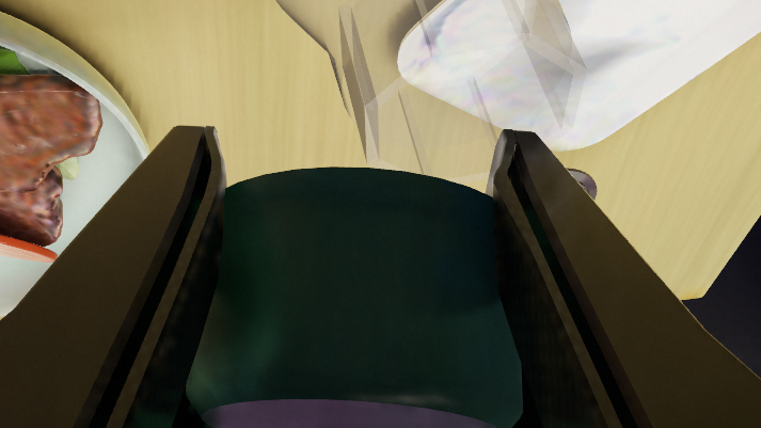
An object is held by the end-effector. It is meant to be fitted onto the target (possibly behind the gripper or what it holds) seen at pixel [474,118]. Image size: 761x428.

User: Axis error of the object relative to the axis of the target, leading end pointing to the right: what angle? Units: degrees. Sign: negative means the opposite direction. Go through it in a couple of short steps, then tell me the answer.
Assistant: Leading end at x=360, y=234
10 mm back along its center line: x=355, y=334
If it were straight, that would be at x=381, y=324
The difference has a component of 28.9 px to the left
At about 10.64 px/mm, that's 28.9 / 10.64 = 2.7 mm
Its rear end leans asin(2.7 / 10) = 16° that way, so its leading end points to the right
Answer: +16
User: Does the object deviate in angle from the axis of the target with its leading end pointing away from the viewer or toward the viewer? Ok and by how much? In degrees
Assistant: toward, 9°
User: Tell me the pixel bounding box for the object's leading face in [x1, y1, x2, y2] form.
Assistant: [199, 167, 522, 284]
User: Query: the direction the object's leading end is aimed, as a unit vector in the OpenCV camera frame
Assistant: [0.06, -0.88, 0.47]
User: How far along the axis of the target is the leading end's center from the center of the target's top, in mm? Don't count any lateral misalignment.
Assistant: 10.4 mm
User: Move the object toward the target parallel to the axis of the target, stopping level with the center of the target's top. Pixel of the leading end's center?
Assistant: x=341, y=154
